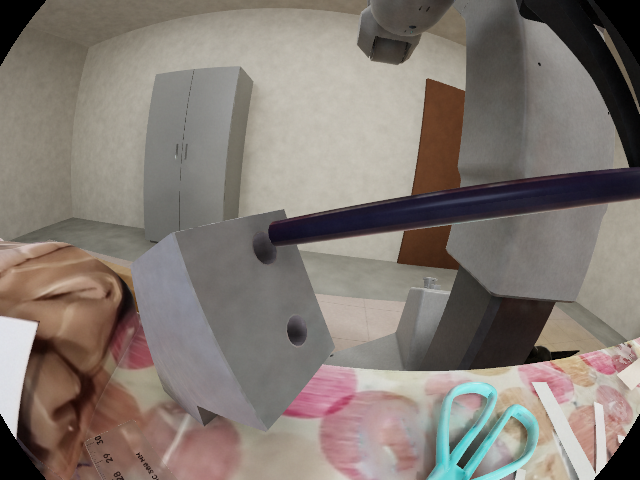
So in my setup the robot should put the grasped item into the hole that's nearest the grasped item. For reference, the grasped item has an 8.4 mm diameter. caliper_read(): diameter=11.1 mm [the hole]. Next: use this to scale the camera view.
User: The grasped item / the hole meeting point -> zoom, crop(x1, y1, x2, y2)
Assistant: crop(250, 150, 400, 300)
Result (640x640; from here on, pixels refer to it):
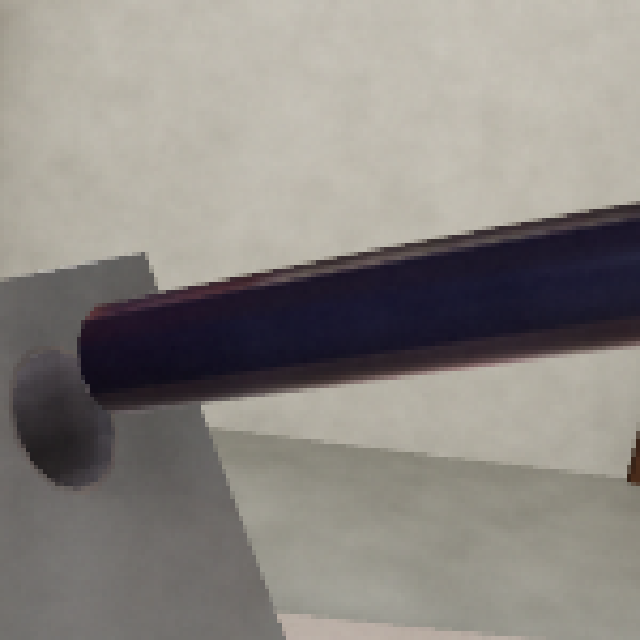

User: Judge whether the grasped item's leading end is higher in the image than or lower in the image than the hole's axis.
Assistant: Higher

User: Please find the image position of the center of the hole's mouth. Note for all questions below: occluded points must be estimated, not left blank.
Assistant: [65, 419]

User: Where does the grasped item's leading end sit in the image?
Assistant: [110, 359]

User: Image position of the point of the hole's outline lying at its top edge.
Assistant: [41, 351]

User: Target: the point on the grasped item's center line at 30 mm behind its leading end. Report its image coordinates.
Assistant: [494, 296]

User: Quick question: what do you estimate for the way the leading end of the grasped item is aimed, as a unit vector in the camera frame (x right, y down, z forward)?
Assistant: [-0.86, 0.11, 0.50]

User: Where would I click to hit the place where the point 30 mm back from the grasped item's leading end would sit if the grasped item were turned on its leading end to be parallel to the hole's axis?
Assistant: [477, 222]

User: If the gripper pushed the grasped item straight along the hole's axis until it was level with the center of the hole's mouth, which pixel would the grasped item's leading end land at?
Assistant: [55, 380]

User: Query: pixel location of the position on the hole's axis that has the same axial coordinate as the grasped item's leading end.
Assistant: [120, 399]
